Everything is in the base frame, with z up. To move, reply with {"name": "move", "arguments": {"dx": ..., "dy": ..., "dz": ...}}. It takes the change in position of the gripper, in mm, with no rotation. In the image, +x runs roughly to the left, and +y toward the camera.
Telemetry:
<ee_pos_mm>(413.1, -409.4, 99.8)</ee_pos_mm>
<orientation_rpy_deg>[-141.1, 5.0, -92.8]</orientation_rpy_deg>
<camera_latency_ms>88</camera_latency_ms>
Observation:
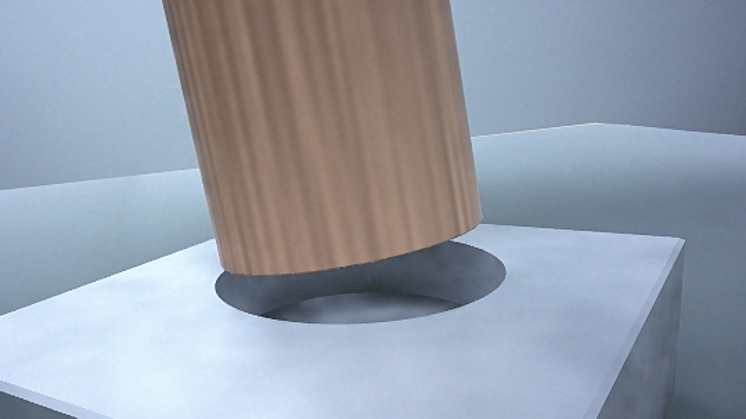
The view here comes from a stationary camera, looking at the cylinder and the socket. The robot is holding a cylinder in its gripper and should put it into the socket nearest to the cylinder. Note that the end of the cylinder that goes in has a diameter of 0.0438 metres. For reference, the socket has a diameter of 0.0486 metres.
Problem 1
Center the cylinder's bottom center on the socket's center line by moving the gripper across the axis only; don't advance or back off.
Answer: {"name": "move", "arguments": {"dx": -1.1, "dy": -0.3, "dz": 0.0}}

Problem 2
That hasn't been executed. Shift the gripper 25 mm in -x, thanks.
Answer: {"name": "move", "arguments": {"dx": -25.0, "dy": 0.0, "dz": 0.0}}

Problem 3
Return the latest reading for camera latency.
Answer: 88 ms
